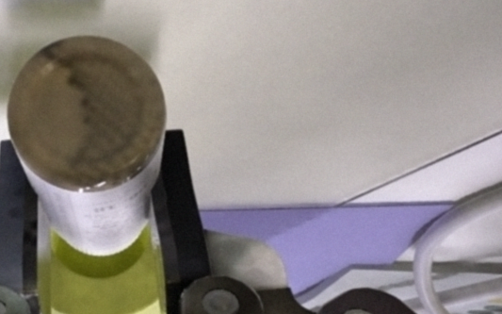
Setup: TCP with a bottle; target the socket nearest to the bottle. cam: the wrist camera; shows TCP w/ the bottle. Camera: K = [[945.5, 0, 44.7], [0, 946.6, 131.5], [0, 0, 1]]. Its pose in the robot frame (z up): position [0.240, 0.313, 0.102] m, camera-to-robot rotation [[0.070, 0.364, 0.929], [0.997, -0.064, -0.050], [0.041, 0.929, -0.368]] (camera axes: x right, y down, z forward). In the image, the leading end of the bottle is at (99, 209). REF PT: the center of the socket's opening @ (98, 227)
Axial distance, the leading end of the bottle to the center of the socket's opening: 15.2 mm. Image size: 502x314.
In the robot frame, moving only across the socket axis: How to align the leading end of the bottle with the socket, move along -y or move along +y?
-y
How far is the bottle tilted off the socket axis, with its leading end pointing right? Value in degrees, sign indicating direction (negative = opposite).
+1
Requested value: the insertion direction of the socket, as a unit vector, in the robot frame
[1.00, 0.00, 0.00]
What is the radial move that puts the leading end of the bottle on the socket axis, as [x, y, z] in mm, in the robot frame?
[0.0, -0.7, -0.3]
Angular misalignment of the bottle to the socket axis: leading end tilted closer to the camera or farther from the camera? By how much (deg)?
farther, 5°
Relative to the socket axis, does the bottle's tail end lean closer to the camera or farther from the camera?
closer
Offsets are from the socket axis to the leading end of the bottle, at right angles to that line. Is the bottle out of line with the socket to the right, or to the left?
right
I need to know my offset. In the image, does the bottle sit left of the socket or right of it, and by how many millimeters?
Right of it, 0.7 mm
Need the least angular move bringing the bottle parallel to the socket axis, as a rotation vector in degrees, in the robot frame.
[0, -5, -1]
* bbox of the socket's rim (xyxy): [47, 178, 149, 278]
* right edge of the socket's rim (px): (150, 224)
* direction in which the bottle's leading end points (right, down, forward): [0.08, 0.28, 0.96]
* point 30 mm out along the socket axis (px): (95, 188)
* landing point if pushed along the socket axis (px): (101, 228)
